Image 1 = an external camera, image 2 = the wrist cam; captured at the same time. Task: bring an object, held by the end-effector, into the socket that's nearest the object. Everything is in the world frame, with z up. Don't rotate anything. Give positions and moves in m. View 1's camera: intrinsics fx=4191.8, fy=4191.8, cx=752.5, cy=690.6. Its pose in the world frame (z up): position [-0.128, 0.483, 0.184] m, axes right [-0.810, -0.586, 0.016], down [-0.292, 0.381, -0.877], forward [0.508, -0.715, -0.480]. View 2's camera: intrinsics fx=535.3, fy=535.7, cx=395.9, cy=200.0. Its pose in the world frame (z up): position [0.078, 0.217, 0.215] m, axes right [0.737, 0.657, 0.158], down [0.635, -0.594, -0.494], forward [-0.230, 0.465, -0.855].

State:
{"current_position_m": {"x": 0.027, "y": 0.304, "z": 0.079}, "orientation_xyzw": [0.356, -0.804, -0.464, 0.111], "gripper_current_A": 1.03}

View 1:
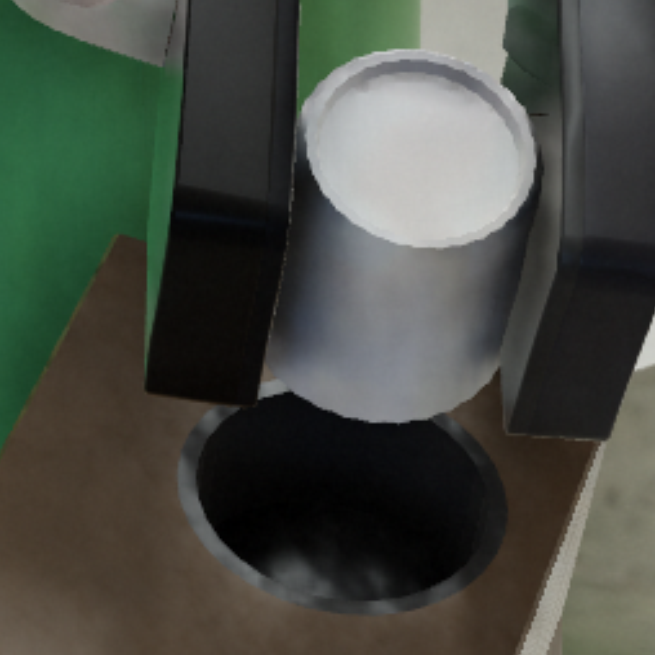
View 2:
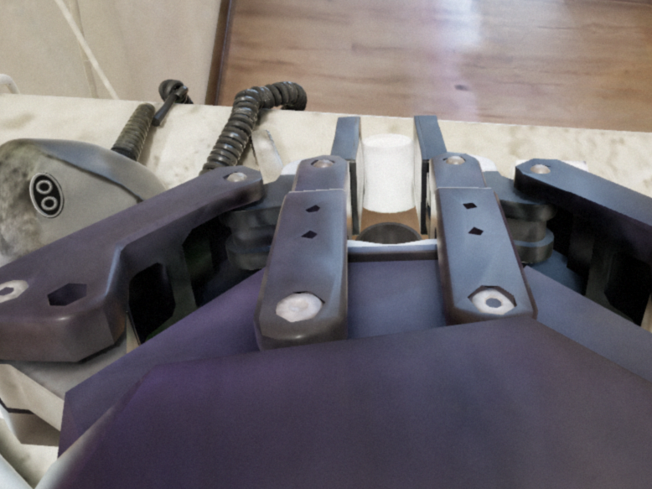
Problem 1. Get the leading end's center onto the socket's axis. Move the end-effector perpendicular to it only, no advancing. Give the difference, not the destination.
{"x": 0.000, "y": 0.000, "z": 0.000}
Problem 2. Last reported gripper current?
1.03 A
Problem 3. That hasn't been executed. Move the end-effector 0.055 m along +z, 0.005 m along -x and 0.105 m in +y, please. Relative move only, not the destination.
{"x": -0.005, "y": 0.105, "z": 0.055}
